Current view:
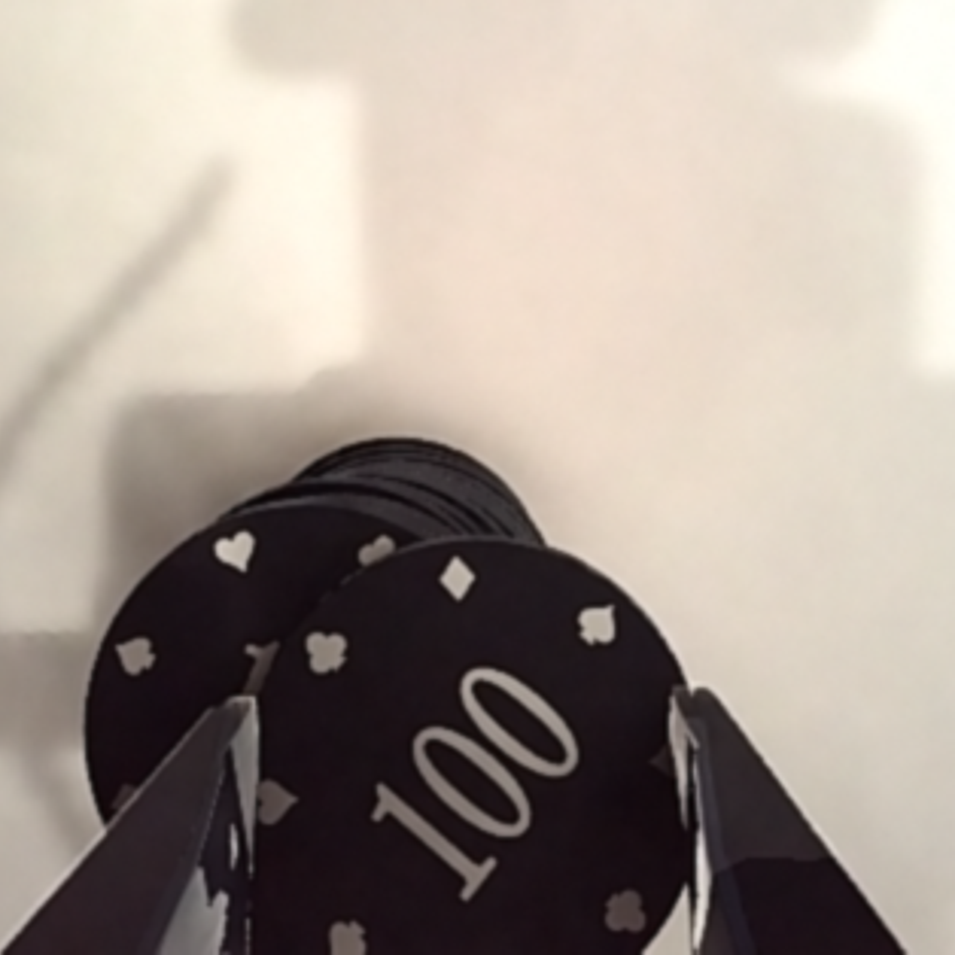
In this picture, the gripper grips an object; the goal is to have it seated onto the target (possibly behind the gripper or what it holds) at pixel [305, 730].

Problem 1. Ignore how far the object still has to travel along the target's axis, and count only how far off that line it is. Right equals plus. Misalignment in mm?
14.9 mm

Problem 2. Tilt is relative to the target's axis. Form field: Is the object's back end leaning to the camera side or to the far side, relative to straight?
The back end leans 5° to the camera side.
